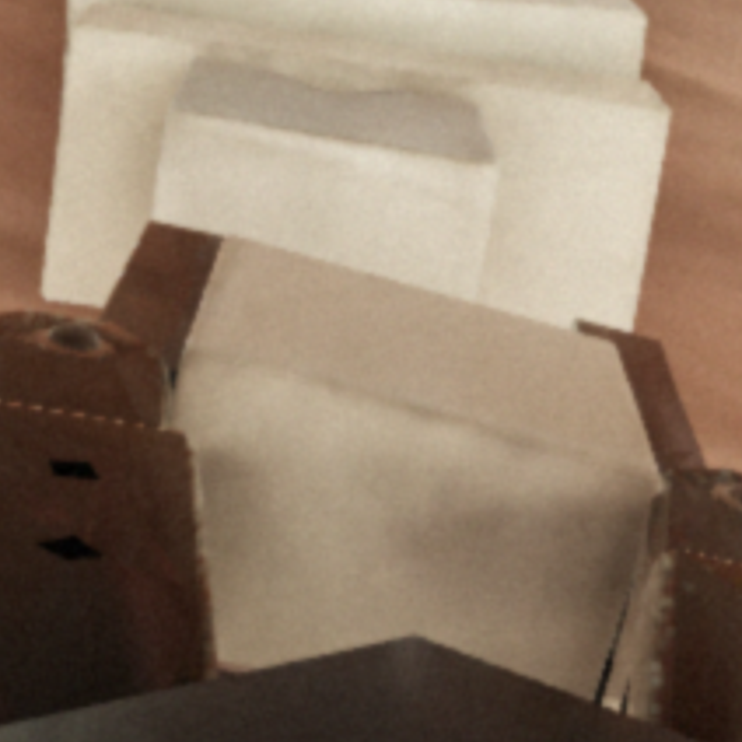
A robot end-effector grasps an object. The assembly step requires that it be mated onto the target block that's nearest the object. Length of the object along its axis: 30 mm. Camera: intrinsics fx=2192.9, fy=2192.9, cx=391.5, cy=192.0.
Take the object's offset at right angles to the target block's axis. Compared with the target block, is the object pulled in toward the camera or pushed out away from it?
Pushed out
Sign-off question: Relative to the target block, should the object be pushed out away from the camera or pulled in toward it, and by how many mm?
In toward the camera, 3.1 mm
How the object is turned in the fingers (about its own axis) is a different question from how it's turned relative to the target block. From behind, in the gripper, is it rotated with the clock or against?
with
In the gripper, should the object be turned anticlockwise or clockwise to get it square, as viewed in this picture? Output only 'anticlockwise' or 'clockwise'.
anticlockwise
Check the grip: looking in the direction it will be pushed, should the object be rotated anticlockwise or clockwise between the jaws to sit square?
It should be rotated anticlockwise between the jaws.
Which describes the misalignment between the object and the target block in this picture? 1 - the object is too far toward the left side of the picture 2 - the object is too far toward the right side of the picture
2
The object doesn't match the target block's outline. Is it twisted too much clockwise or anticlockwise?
clockwise
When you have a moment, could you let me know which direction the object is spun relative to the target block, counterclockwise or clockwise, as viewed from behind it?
Clockwise
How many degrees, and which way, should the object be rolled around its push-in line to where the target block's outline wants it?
6° counterclockwise.
